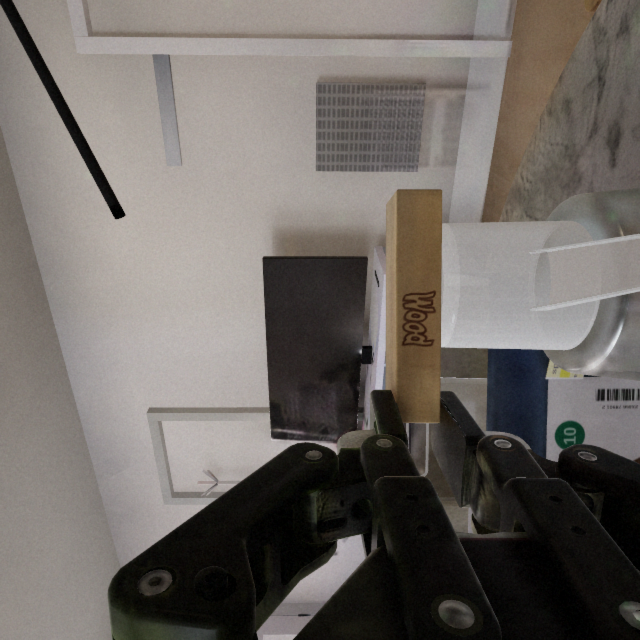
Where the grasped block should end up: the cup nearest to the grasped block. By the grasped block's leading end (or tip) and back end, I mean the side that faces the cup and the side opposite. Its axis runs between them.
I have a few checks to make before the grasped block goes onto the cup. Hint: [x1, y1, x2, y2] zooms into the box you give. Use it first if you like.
[260, 180, 580, 500]
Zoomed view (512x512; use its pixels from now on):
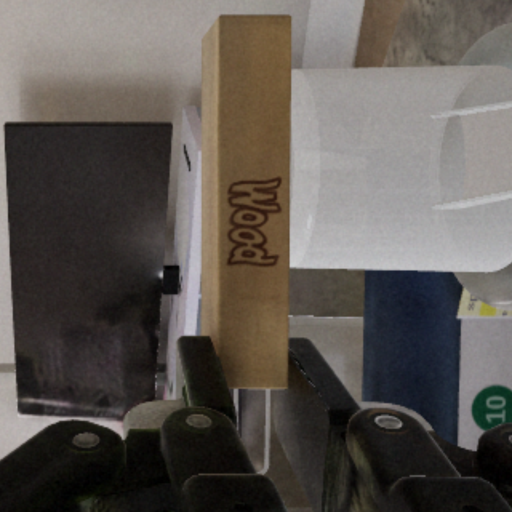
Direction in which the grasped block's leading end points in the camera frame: [1.00, -0.01, 0.00]
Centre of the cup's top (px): (272, 169)
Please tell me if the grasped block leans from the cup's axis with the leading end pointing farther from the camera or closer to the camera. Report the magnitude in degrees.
Closer, 1°
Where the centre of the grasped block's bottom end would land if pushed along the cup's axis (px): (282, 202)
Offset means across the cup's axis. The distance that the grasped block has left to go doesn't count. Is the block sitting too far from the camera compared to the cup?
No
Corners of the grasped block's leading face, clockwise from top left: (264, 37), (292, 14), (289, 389), (262, 360)
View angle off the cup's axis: 76°
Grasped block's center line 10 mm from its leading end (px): (229, 203)
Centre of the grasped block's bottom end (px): (276, 202)
